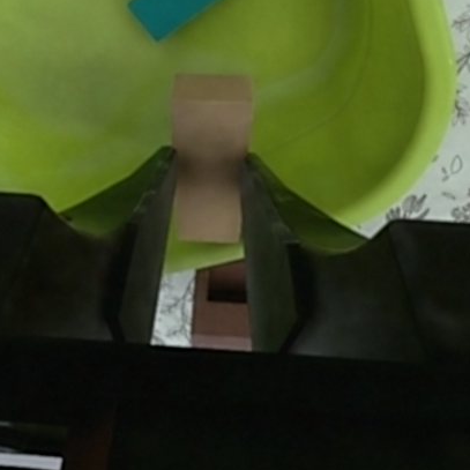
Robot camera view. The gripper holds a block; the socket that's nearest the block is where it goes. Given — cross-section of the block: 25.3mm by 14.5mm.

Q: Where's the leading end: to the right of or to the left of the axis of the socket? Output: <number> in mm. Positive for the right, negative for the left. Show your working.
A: Leading end at (208, 226), socket at (231, 286)
Gap along the axis ≈ 71.0 mm
Pushed straight in, it lands at (210, 290)
Its miss has a component of 21.0 px to the left
Scale that way ≈ 1.86 px/mm
Offset = 21.0 / 1.86 = 11.3 mm
Answer: -11.3
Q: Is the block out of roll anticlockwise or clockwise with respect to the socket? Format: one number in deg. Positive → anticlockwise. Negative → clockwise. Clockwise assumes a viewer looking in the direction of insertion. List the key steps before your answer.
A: Across its leading end, its midline runs from (177, 225) to (238, 228)
Matched to the socket, that would run from (178, 224) to (238, 228)
So it's rolled about 1° anticlockwise
Answer: 1
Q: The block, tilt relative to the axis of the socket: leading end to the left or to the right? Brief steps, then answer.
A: Leading end at (208, 226)
50 mm back along its center line: (210, 143)
If it were straight, that would be at (205, 156)
The difference has a component of 4.9 px to the right
At about 2.92 px/mm, that's 4.9 / 2.92 = 1.7 mm
Its back end leans asin(1.7 / 50) = 2° that way, so its leading end points to the left
Answer: Left
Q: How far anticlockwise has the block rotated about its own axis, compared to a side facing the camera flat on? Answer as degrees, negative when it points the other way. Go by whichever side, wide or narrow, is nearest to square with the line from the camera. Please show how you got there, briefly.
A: Across its leading end, its midline runs from (177, 225) to (238, 228)
Square to the camera, that would run from (177, 225) to (238, 228)
So it's rolled about 0°
Answer: 0
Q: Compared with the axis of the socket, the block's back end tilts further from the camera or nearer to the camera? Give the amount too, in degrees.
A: Further, 7°
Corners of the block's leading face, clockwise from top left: (179, 210), (237, 213), (238, 244), (176, 240)
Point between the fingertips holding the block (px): (210, 141)
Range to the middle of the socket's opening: 25.6 cm
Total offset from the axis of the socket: 11.5 mm
